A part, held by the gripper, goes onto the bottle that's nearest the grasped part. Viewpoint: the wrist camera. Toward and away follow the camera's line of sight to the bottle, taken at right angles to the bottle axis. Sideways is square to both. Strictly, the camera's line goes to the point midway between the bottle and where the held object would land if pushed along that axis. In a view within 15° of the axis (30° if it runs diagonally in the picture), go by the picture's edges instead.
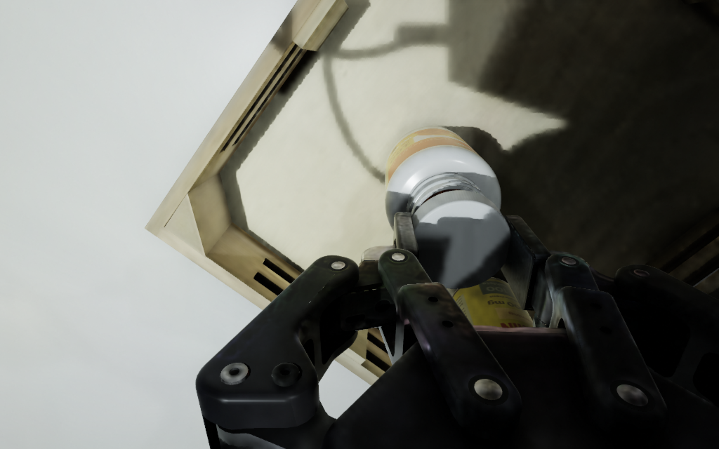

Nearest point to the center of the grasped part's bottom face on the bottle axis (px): [453, 231]
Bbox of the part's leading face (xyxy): [406, 189, 503, 275]
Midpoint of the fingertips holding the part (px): [453, 235]
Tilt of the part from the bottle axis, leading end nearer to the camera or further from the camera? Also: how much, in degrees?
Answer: Nearer, 5°
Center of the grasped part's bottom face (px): [455, 234]
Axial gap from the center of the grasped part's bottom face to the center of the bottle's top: 8.3 mm
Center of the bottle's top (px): [450, 224]
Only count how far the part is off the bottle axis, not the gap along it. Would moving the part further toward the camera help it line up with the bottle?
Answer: Yes
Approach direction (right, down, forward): [0.06, -0.37, 0.93]
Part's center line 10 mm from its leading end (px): [459, 246]
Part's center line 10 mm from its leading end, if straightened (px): [459, 244]
